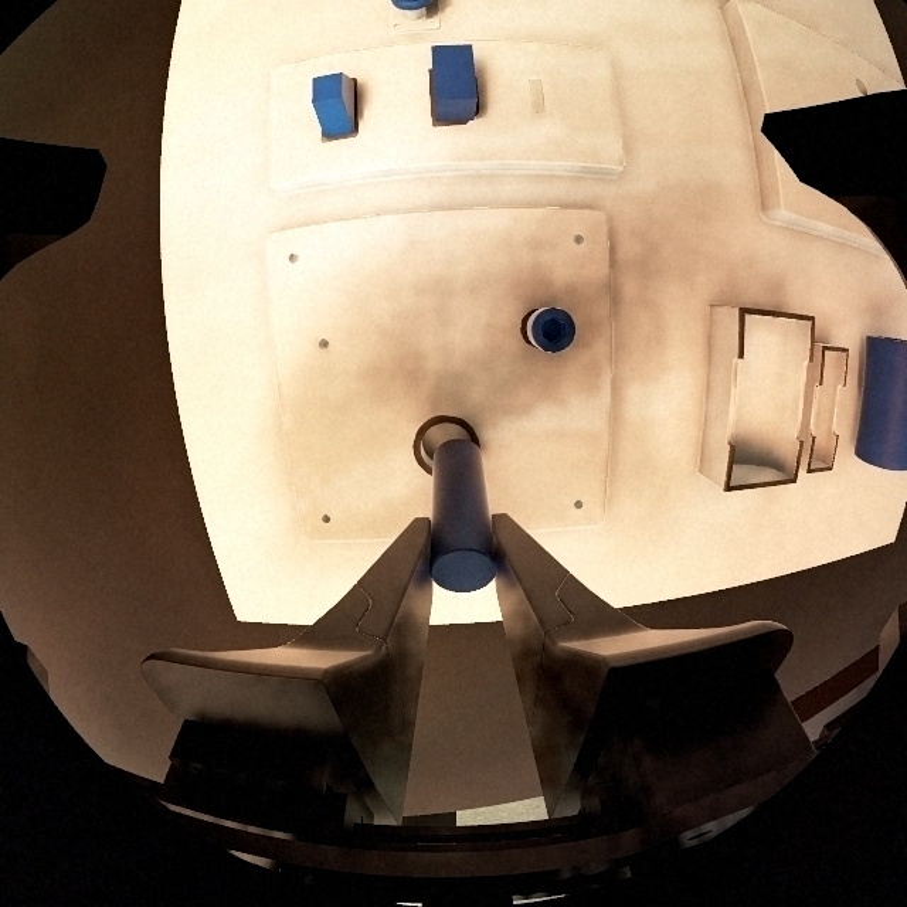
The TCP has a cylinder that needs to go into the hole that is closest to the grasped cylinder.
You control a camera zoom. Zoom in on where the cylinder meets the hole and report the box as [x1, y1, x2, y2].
[370, 400, 580, 610]
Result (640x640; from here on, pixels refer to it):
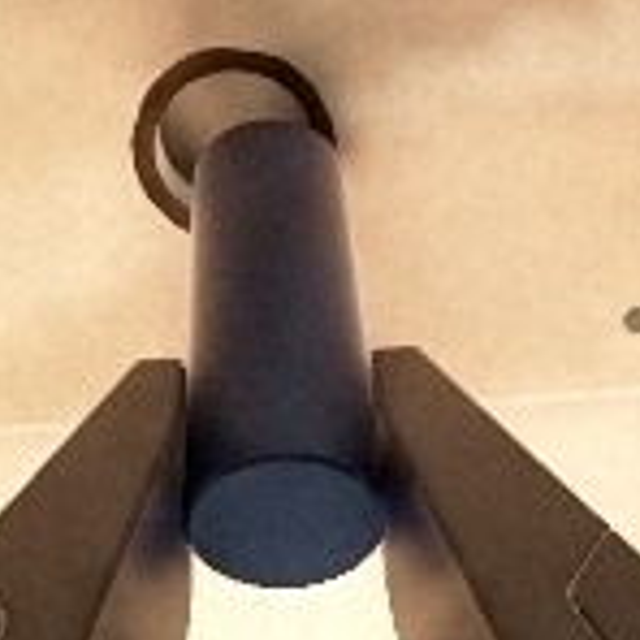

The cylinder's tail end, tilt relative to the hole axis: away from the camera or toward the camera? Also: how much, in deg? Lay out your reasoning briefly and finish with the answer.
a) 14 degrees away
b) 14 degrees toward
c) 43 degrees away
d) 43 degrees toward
Leading end at x=269, y=181
30 mm back along its center line: x=277, y=368
If it were straight, that would be at x=275, y=295
The difference has a component of 78.0 px away from the camera
At about 10.38 px/mm, that's 78.0 / 10.38 = 7.5 mm
Its tail end leans asin(7.5 / 30) = 14° that way, so its leading end points toward the camera
Answer: a

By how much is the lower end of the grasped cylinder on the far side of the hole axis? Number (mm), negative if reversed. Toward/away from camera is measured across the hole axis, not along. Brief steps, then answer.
Leading end at x=269, y=181, hole at x=234, y=148
Gap along the axis ≈ 2.5 mm
Pushed straight in, it lands at x=268, y=173
Its miss has a component of 26.2 px away from the camera
Scale that way ≈ 8.82 px/mm
Offset = 26.2 / 8.82 = 3.0 mm
Answer: 3.0

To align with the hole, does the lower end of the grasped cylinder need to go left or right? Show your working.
Leading end at x=269, y=181, hole at x=234, y=148
Gap along the axis ≈ 2.5 mm
Pushed straight in, it lands at x=268, y=173
Its miss has a component of 33.9 px right
Scale that way ≈ 9.28 px/mm
Offset = 33.9 / 9.28 = 3.7 mm
Answer: left

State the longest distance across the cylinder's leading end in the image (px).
151 px

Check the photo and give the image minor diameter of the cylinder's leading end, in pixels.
125 px

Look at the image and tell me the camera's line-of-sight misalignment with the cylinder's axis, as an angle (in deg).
33 degrees

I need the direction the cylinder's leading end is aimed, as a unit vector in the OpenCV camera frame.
[-0.02, -0.54, 0.84]

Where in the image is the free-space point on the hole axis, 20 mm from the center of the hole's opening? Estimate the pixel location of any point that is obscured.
x=232, y=212
